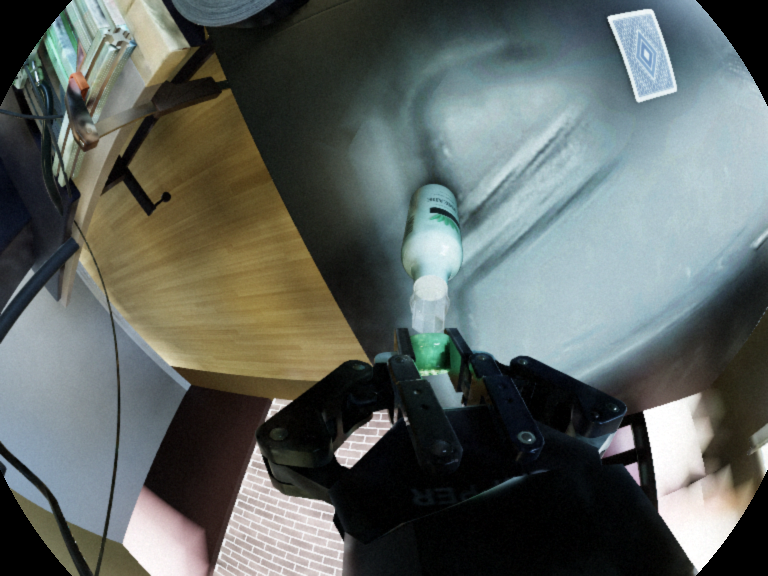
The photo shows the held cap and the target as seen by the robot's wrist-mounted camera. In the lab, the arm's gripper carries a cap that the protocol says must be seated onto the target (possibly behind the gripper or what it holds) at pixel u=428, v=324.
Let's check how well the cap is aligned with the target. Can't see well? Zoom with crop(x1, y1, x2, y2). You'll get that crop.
crop(370, 280, 480, 390)
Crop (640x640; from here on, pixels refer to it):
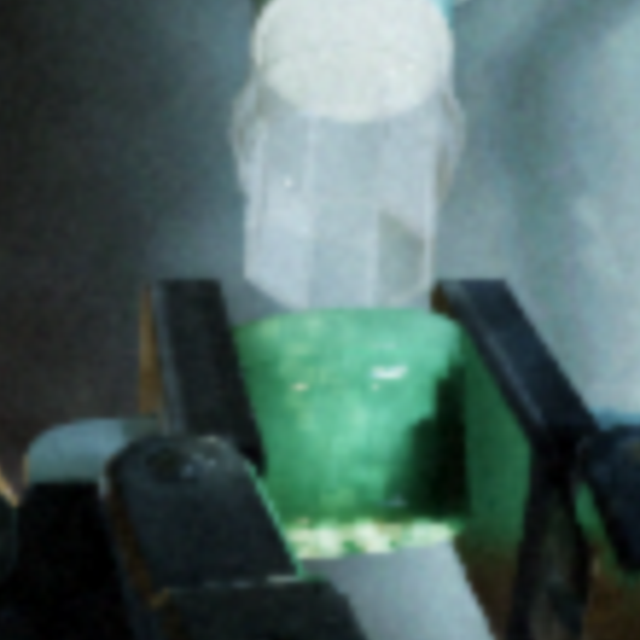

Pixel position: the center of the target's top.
[339, 257]

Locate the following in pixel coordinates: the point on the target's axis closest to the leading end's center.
[333, 342]

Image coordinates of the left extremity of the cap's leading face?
[202, 348]

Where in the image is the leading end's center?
[331, 340]

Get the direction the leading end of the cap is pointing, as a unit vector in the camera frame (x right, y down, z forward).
[-0.02, -0.91, 0.41]

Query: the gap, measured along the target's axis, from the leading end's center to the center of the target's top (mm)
11.0 mm

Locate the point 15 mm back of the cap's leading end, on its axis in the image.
[341, 492]

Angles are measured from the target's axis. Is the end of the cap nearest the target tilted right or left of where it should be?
left

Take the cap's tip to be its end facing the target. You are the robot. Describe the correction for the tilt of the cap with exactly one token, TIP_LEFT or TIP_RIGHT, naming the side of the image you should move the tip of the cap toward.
TIP_RIGHT

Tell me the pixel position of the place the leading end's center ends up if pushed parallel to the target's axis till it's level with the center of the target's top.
[337, 255]

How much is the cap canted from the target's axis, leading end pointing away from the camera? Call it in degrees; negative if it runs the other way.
-23.9

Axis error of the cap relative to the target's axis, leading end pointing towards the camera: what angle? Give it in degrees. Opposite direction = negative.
+23.9
